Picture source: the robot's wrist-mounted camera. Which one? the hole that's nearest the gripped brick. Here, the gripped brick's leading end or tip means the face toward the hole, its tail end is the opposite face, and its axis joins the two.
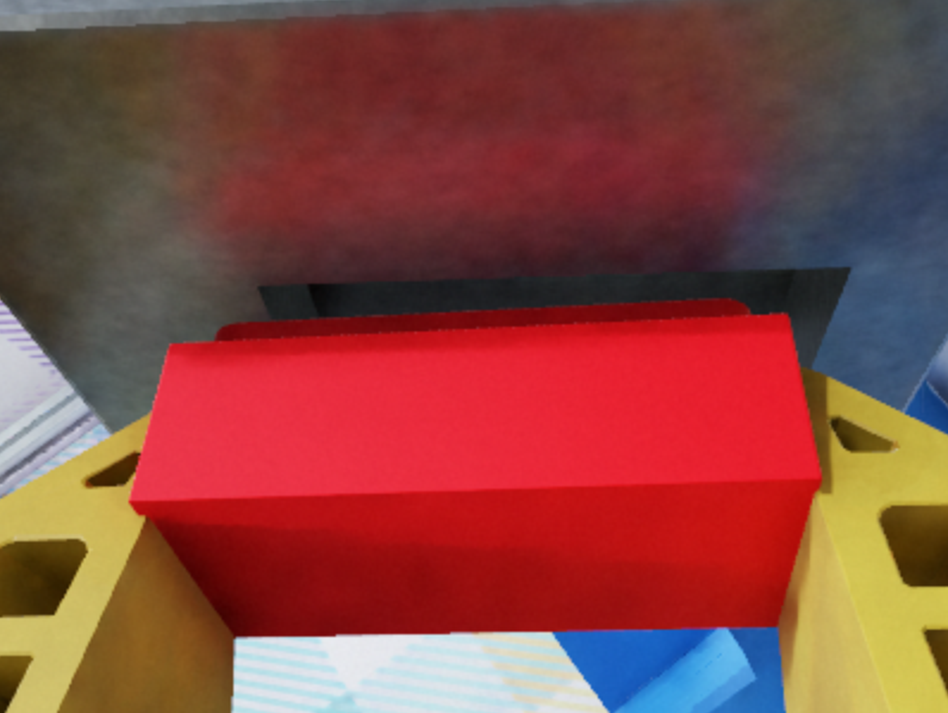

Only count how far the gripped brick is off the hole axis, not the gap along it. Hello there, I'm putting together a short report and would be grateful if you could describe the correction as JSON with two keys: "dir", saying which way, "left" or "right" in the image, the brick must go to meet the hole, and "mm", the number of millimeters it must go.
{"dir": "right", "mm": 7.7}
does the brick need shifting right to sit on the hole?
yes
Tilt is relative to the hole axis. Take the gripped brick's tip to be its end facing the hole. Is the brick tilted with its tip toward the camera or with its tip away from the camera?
It's tilted 7° with its tip away from the camera.
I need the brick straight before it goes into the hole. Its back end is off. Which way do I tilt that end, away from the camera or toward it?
Away from the camera.
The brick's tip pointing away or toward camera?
away
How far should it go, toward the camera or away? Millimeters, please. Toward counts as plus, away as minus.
-2.7 mm
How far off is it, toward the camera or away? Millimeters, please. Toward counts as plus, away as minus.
+2.7 mm
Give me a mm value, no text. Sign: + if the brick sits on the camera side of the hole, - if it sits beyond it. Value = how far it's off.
2.7
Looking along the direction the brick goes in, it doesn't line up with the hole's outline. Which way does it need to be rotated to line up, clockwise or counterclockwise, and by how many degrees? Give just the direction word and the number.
clockwise 2
